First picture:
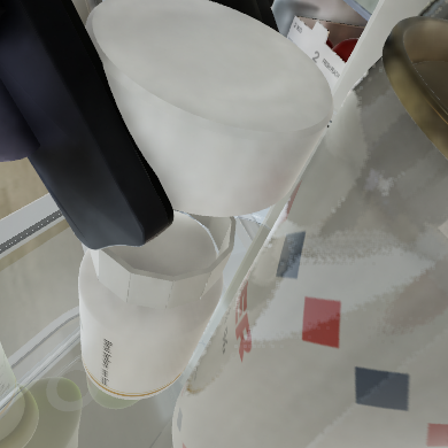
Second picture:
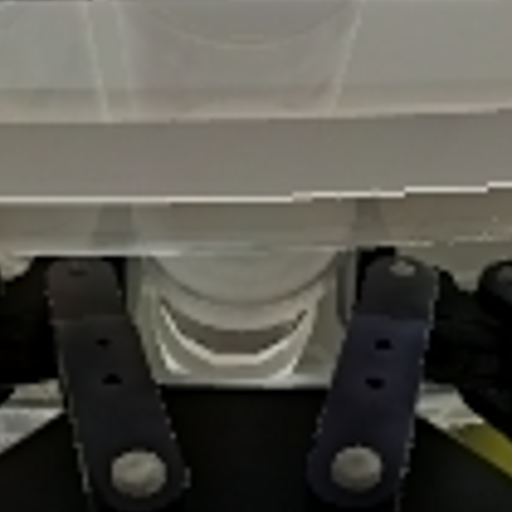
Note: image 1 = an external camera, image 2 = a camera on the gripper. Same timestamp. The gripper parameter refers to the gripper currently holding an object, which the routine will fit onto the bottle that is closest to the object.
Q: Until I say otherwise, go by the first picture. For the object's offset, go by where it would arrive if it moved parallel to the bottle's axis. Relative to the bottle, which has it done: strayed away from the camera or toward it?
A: toward
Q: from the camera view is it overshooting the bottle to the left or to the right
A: to the right
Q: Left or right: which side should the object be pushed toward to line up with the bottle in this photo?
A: left
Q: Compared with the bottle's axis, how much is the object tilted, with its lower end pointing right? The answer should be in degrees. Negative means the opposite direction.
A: -1
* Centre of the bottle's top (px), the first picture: (168, 218)
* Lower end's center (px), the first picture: (199, 135)
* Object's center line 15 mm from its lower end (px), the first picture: (218, 70)
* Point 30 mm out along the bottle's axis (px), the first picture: (189, 129)
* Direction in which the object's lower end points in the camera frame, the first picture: [-0.35, 0.62, 0.70]
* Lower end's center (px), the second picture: (241, 229)
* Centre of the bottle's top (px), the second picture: (236, 279)
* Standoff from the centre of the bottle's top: 30.4 mm
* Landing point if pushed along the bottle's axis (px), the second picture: (236, 269)
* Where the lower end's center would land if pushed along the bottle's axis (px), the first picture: (175, 224)
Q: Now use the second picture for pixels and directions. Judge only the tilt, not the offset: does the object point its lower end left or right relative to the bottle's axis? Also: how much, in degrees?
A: Right, 1 degree
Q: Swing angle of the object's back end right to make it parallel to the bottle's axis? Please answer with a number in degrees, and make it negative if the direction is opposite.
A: 1
